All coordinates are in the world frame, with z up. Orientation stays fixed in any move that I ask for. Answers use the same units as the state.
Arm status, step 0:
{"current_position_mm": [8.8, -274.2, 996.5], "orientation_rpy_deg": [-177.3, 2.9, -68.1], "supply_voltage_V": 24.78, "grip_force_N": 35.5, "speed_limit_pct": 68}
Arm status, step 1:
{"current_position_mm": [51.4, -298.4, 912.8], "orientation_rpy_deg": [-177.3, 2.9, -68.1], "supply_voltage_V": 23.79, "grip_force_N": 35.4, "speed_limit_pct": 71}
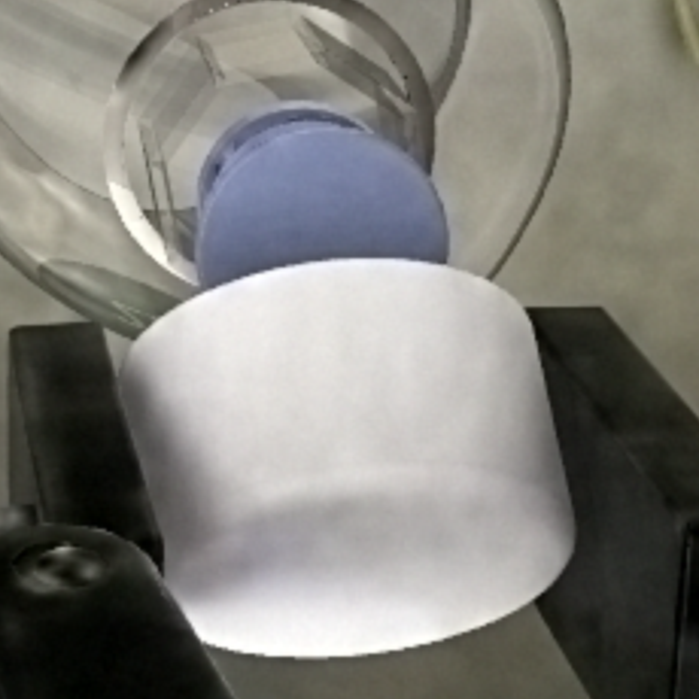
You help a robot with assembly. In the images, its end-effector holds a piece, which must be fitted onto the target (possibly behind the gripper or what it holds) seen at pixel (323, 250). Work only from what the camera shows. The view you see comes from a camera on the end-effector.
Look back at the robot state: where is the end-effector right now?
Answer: [51.4, -298.4, 912.8]

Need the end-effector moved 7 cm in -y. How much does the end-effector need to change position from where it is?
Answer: [0.0, -70.0, 0.0]

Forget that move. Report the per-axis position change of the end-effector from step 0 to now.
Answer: [42.6, -24.2, -83.7]
